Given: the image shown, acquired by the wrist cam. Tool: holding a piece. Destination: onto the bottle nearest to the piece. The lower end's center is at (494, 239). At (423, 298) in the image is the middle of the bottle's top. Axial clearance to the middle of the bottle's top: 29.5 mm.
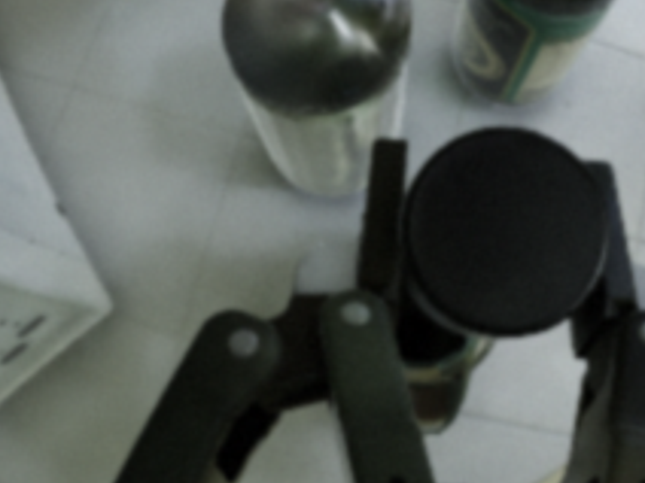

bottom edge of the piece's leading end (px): (491, 340)
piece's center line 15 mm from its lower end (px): (509, 229)
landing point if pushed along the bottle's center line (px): (476, 261)
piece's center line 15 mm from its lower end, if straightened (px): (506, 224)
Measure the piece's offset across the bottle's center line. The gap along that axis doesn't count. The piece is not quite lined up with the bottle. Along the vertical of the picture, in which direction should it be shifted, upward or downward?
Downward
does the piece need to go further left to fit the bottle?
yes
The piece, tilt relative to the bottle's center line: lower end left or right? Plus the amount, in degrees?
left, 2°
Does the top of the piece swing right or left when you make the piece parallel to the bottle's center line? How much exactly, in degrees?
left, 2°
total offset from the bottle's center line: 16 mm
